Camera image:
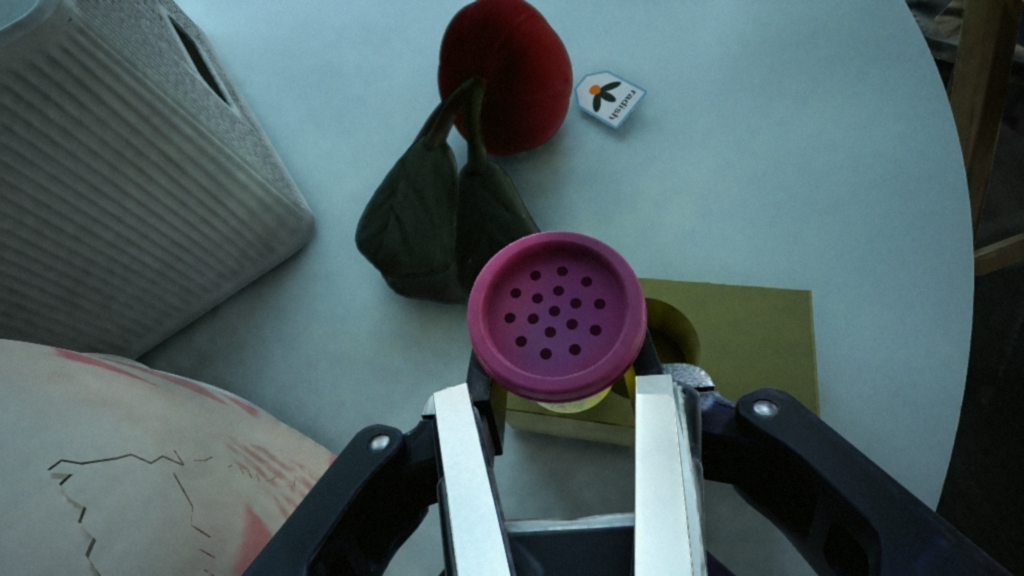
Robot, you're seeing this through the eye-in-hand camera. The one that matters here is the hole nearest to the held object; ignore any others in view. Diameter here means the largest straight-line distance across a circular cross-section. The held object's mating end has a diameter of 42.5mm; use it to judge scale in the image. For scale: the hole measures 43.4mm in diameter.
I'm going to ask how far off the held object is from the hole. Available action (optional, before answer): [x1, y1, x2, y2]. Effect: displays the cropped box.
[350, 140, 780, 570]
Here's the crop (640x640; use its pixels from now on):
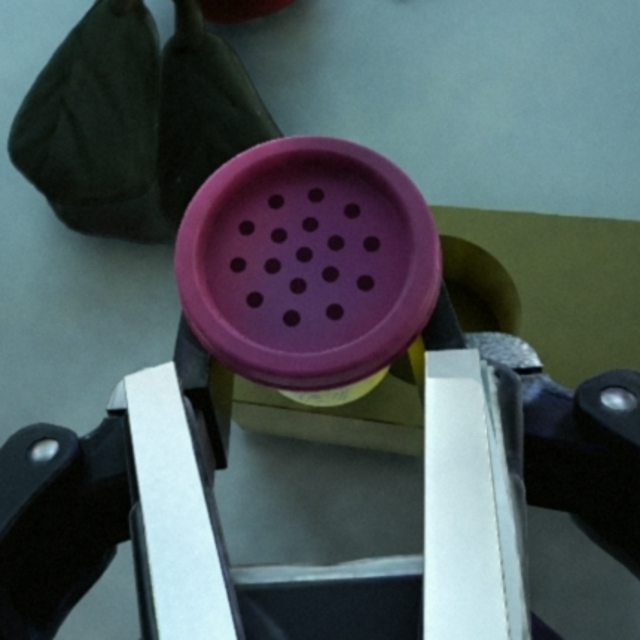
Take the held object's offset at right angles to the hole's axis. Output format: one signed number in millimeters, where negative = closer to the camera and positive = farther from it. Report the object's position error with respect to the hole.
-11
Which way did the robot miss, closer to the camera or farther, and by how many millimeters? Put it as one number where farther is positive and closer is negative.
-11 mm
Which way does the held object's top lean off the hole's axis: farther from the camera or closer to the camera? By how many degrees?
farther, 1 deg
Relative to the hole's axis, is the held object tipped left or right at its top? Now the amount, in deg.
0 deg
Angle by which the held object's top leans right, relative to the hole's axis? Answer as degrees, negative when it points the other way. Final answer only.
0
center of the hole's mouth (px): (436, 308)
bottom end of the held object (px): (323, 333)
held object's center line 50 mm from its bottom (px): (304, 256)
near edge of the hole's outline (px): (440, 390)
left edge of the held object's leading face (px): (251, 332)
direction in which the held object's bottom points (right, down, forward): [0.17, 0.43, 0.89]
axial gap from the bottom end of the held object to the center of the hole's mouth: 13 mm
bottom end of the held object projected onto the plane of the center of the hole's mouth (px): (326, 347)
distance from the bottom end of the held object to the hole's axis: 31 mm
